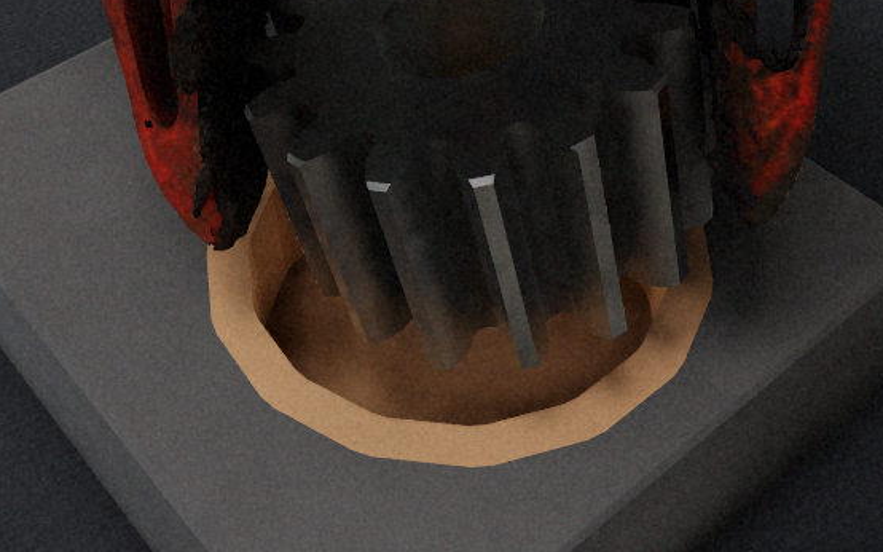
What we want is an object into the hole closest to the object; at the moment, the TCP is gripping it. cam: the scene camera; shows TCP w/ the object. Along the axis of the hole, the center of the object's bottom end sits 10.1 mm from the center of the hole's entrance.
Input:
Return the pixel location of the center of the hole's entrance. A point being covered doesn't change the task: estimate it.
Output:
[456, 246]
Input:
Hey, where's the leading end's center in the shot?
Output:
[505, 208]
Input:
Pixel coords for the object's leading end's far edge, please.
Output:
[502, 76]
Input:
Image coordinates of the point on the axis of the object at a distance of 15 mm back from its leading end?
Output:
[479, 103]
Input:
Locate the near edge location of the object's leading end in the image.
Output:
[509, 373]
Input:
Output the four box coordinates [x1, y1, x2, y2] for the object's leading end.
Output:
[311, 74, 712, 372]
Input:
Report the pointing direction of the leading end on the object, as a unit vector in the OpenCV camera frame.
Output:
[0.22, 0.71, 0.67]
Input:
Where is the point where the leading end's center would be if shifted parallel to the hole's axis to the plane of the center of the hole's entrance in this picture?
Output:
[504, 270]
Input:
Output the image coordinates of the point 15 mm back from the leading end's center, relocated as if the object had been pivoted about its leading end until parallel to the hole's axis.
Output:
[507, 102]
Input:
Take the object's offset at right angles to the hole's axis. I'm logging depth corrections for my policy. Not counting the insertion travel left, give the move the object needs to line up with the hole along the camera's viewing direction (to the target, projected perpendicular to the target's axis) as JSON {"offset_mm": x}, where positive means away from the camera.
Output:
{"offset_mm": 3.6}
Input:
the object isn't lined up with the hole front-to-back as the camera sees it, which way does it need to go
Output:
back, away from the camera
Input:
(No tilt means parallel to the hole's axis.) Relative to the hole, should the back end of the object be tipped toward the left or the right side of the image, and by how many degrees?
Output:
Toward the right side, 10 degrees
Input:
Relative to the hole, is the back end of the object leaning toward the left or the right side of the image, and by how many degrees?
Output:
Toward the left side, 10 degrees
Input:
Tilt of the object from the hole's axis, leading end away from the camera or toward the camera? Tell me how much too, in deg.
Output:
toward, 1 degree
